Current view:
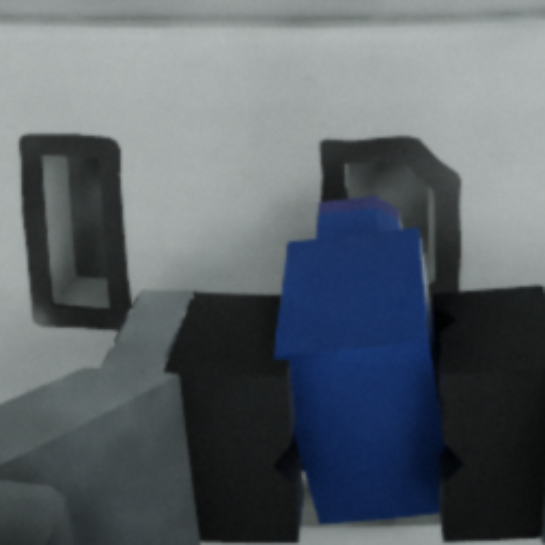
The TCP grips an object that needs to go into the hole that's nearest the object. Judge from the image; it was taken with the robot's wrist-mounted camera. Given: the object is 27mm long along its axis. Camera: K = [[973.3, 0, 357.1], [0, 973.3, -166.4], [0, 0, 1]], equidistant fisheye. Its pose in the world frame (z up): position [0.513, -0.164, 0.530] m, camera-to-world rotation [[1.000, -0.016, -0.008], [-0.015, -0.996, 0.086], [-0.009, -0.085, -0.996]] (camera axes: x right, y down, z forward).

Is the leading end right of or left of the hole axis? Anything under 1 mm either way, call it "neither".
left
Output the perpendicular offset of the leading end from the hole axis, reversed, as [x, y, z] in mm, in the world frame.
[2.5, -0.2, 0.0]
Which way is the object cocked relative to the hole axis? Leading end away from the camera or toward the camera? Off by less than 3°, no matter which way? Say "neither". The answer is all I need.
toward
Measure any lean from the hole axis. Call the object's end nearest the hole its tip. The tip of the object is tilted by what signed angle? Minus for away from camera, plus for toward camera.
+14.6°
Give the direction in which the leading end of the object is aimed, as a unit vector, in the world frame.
[0.00, 0.25, -0.97]
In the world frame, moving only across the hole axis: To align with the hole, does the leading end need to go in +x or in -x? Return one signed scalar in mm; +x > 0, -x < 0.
+2.5
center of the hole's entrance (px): [390, 239]
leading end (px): [369, 263]
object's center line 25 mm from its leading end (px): [369, 427]
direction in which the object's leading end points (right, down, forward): [0.01, -0.17, 0.99]
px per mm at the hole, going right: 8.8
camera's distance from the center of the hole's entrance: 11.3 cm
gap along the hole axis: 8.6 mm
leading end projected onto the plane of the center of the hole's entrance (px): [368, 238]
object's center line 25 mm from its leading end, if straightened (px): [369, 367]
